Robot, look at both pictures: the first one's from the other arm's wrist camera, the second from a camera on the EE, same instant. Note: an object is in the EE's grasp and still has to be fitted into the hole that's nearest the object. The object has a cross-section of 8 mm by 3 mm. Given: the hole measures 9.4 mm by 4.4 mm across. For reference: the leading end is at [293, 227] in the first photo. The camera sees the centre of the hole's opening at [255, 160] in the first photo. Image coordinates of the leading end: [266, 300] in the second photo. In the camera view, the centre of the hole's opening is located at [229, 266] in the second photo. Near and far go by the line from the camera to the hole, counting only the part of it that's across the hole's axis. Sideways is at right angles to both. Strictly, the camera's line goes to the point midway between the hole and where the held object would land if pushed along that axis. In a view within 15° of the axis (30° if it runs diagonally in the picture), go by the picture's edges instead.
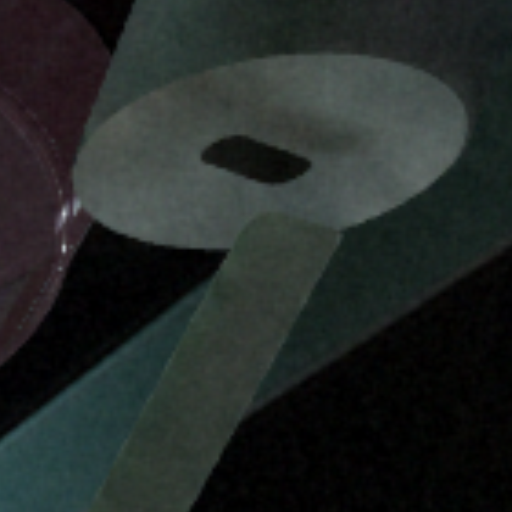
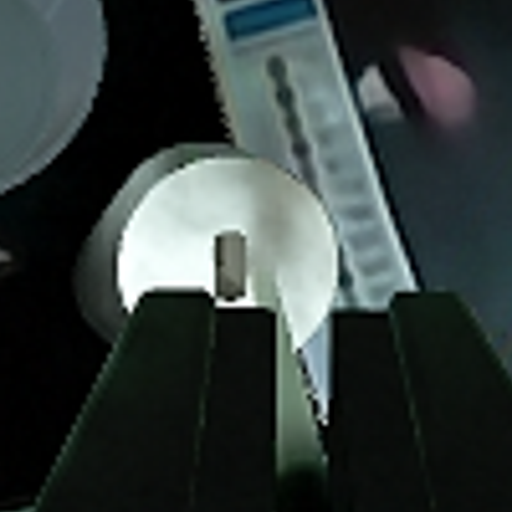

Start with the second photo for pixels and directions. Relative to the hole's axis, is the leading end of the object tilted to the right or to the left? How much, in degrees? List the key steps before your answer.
Leading end at [266, 300]
50 mm back along its center line: [277, 359]
If it were straight, that would be at [341, 388]
The difference has a component of 63.3 px to the left
At about 10.72 px/mm, that's 63.3 / 10.72 = 5.9 mm
Its rear end leans asin(5.9 / 50) = 7° that way, so its leading end points to the right
Final answer: Right, 7°
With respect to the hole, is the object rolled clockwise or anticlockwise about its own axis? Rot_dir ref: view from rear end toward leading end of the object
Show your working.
Across its leading end, its midline runs from [255, 302] to [278, 298]
Matched to the hole, that would run from [255, 300] to [278, 299]
So it's rolled about 10° anticlockwise
Final answer: Anticlockwise
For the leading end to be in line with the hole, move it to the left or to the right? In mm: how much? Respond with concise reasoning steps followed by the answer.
Leading end at [266, 300], hole at [229, 266]
Gap along the axis ≈ 7.4 mm
Pushed straight in, it lands at [259, 290]
Its miss has a component of 29.3 px to the right
Scale that way ≈ 7.51 px/mm
Offset = 29.3 / 7.51 = 3.9 mm
Final answer: Left, 3.9 mm
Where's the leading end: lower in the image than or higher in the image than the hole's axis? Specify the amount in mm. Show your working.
Leading end at [266, 300], hole at [229, 266]
Gap along the axis ≈ 7.4 mm
Pushed straight in, it lands at [259, 290]
Its miss has a component of 24.6 px toward the bottom of the picture
Scale that way ≈ 7.44 px/mm
Offset = 24.6 / 7.44 = 3.3 mm
Final answer: Lower, 3.3 mm
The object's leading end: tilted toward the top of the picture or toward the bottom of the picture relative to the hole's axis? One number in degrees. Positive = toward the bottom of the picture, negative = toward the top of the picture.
3
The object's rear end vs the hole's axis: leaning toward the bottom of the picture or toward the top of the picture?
Up
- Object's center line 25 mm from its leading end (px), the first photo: [149, 489]
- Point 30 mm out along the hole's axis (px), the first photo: [132, 465]
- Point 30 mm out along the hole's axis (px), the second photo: [260, 304]
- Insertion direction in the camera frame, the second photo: [-0.11, -0.30, 0.95]
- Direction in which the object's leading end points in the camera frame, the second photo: [0.01, -0.25, 0.97]
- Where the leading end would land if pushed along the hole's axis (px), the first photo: [325, 149]
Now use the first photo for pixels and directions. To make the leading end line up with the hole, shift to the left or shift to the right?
Left
